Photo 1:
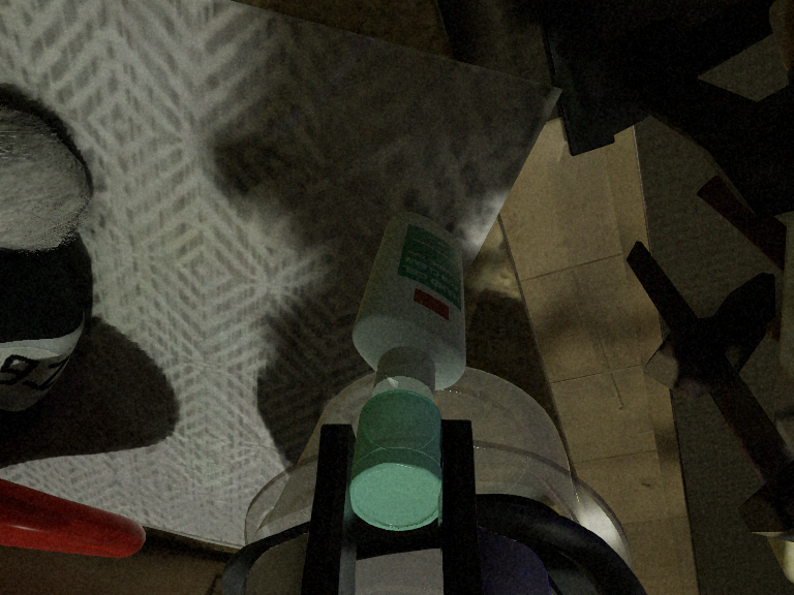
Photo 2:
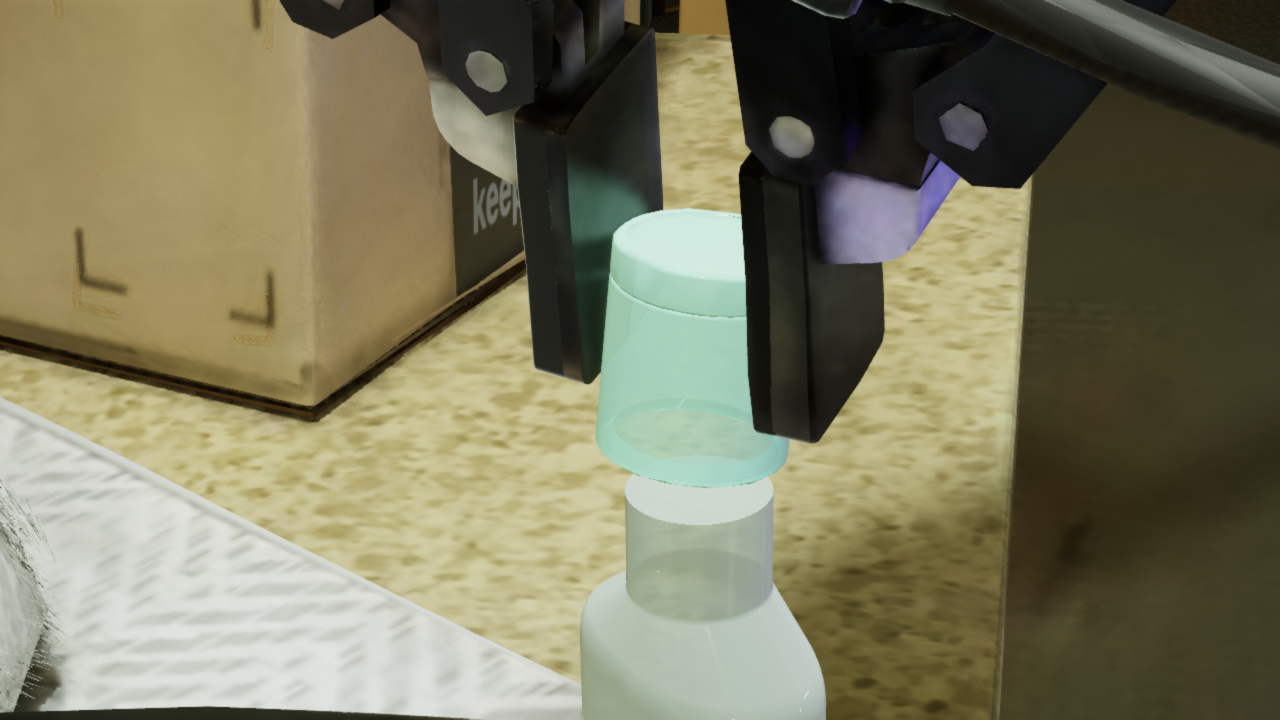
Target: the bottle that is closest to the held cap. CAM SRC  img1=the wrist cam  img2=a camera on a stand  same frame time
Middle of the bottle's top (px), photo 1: (402, 399)
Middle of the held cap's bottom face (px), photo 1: (400, 421)
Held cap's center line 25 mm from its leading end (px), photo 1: (397, 497)
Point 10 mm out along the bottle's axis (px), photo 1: (399, 426)
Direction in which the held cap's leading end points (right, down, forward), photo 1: [0.03, -0.46, 0.89]
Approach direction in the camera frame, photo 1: [0.10, -0.54, 0.84]
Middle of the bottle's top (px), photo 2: (699, 489)
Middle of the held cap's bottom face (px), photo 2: (691, 447)
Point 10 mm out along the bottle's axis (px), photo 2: (698, 413)
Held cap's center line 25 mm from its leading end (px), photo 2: (711, 245)
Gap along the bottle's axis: 6 mm
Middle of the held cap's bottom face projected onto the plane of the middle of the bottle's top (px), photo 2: (691, 495)
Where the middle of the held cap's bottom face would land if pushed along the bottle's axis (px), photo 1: (402, 404)
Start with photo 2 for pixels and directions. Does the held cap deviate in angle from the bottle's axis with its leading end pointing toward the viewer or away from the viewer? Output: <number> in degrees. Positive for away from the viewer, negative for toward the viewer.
-3
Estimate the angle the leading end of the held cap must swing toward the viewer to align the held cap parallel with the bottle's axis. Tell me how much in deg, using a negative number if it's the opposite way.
-3
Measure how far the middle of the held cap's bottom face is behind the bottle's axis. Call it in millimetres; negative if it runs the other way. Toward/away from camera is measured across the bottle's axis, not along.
-2
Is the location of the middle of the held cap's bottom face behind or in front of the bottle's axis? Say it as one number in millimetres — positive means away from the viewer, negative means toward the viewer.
-2
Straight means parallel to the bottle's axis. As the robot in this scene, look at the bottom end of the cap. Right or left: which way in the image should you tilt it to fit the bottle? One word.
right
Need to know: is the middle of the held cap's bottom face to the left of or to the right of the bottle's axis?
Left
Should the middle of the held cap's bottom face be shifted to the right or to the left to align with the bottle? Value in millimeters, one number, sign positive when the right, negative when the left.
1
